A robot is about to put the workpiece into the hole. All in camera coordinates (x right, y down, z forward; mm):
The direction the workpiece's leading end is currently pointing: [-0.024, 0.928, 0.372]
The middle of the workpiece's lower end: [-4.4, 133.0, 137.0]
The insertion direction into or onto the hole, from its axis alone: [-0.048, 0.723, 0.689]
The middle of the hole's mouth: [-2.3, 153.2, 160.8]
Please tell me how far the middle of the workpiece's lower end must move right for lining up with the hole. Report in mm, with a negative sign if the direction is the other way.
4
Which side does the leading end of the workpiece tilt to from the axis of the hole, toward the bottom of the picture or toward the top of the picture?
Down
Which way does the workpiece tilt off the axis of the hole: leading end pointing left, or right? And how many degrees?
Right, 1°
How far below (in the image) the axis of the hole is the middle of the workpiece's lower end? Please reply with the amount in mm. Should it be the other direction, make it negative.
3
